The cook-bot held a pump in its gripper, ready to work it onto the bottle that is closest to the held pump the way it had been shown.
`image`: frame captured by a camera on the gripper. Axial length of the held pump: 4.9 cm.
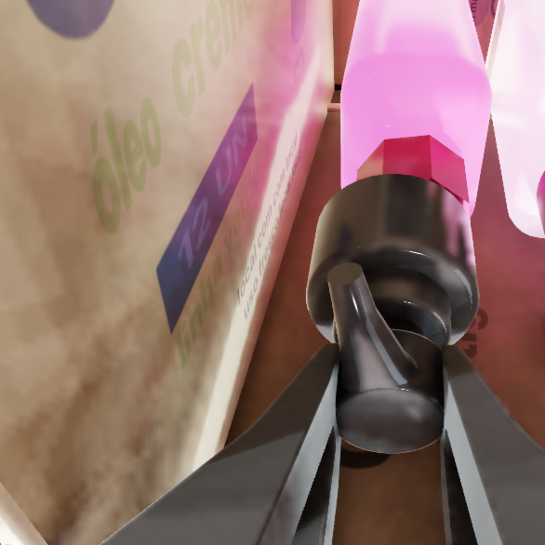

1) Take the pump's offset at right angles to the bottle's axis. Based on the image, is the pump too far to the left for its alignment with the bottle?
Yes

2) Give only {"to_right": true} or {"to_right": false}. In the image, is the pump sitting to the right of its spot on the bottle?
{"to_right": false}

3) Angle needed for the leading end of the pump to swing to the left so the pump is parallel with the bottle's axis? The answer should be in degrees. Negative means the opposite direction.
-0.3

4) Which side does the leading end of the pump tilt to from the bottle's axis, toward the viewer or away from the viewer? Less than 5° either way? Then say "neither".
neither

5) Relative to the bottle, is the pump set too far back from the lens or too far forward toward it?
Too far forward toward the lens, 4 mm.

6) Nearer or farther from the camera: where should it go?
farther

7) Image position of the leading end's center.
x=393, y=238

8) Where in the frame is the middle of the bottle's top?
x=412, y=227

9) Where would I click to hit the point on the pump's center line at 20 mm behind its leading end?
x=392, y=300

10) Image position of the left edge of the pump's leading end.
x=316, y=237

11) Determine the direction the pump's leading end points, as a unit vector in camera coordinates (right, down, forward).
[0.02, -0.66, 0.75]

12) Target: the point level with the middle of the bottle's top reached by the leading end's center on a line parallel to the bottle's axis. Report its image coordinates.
x=394, y=215
